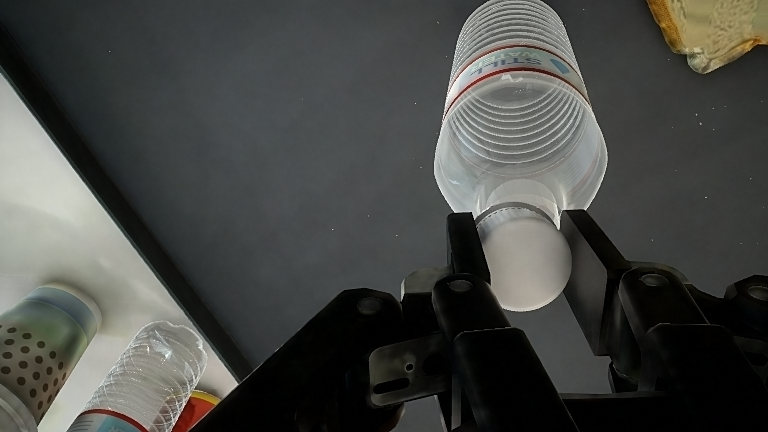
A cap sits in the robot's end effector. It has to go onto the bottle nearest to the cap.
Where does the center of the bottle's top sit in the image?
(522, 232)

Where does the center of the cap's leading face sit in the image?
(511, 248)

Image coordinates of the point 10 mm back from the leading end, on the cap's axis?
(518, 258)

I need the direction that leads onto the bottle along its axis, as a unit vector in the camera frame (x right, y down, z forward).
[0.15, -0.52, 0.84]

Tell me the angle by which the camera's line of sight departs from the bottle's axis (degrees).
33

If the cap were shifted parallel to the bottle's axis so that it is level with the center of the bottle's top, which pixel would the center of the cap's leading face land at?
(510, 222)

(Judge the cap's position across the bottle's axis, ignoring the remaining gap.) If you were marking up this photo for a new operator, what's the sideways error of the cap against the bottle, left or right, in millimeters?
Left, 3 mm

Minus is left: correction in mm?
3 mm

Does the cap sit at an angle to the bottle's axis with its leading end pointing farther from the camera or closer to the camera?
farther

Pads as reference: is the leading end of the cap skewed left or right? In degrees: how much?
0 degrees

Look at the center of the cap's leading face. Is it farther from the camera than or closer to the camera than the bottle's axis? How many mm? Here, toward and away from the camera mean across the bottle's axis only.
4 mm closer

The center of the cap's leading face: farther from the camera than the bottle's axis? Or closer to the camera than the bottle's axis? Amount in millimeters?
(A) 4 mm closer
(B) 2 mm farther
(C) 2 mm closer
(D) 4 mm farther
A

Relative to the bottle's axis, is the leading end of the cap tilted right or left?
left

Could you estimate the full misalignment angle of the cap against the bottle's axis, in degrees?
21
